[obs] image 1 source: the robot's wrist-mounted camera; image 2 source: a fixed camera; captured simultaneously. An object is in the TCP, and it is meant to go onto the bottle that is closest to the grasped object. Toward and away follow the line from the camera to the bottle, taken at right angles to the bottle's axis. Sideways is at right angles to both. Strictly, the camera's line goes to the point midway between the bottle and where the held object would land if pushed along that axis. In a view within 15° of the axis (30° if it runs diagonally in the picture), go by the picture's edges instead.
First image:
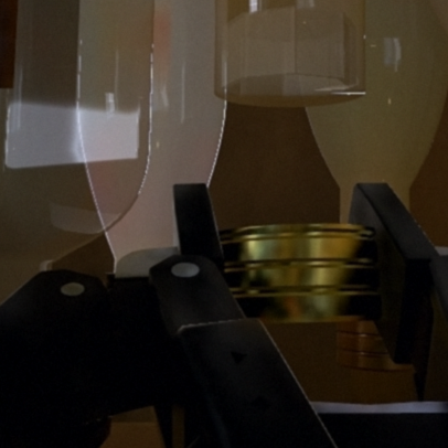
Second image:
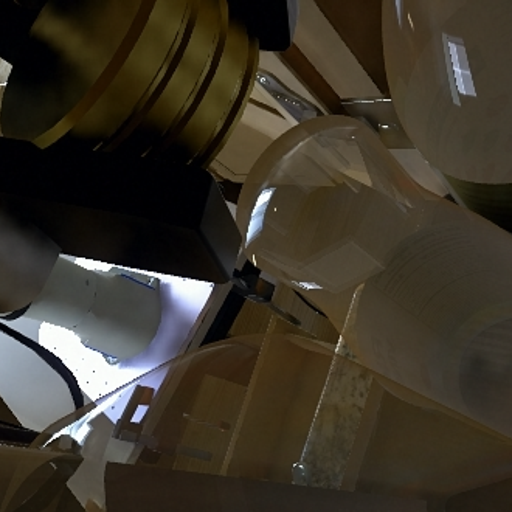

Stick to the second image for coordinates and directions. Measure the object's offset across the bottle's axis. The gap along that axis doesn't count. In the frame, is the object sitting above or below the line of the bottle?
Below

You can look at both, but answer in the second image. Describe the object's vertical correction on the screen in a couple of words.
Move it up

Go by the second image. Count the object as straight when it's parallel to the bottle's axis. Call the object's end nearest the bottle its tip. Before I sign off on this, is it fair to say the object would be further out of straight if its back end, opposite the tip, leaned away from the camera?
Yes

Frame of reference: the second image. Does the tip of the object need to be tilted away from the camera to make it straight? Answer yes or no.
yes

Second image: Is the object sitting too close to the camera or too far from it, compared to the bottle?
Too far
